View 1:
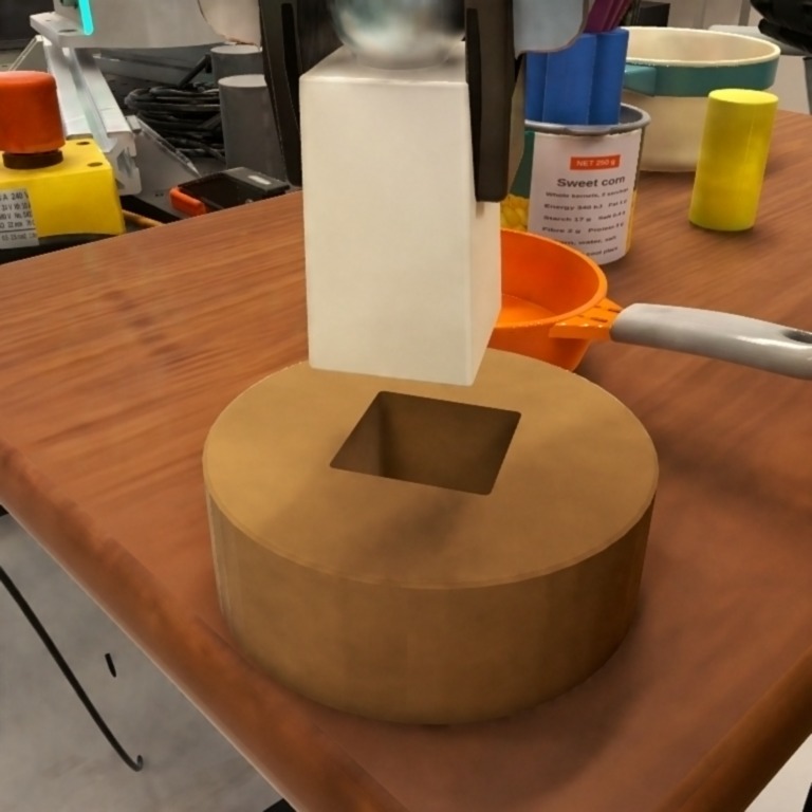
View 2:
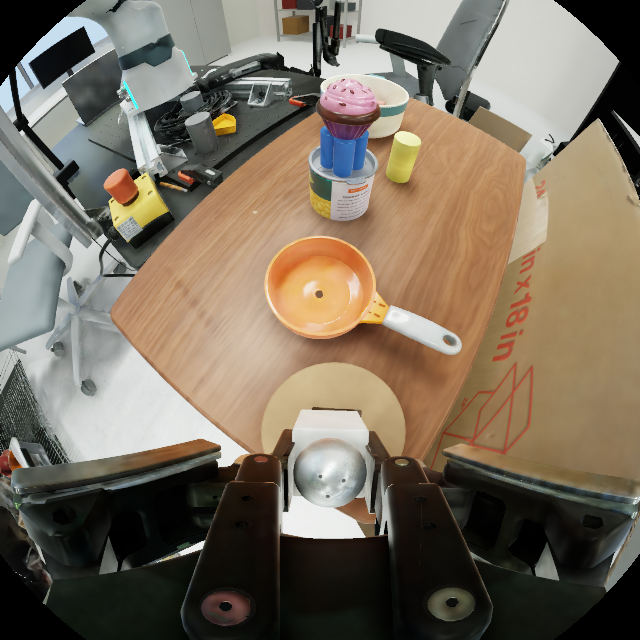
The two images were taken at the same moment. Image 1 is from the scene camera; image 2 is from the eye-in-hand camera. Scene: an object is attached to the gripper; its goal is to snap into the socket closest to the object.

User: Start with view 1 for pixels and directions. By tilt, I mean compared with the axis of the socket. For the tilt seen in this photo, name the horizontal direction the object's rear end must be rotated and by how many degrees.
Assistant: Right, 2°
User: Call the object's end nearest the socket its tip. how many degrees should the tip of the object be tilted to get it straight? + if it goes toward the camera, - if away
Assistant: +4°
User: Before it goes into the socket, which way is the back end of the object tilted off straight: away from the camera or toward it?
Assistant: The back end is tilted 4° toward the camera.
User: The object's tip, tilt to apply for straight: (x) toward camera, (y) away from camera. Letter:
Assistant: x
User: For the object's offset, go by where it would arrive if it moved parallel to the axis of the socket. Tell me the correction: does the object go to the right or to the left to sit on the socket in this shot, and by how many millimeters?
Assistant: To the right, 4.8 millimeters
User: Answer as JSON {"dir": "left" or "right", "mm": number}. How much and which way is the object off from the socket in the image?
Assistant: {"dir": "left", "mm": 4.8}
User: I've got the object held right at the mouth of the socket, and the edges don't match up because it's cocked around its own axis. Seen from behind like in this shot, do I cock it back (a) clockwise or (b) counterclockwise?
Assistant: a
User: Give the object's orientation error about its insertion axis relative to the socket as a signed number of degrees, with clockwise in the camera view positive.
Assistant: -2°
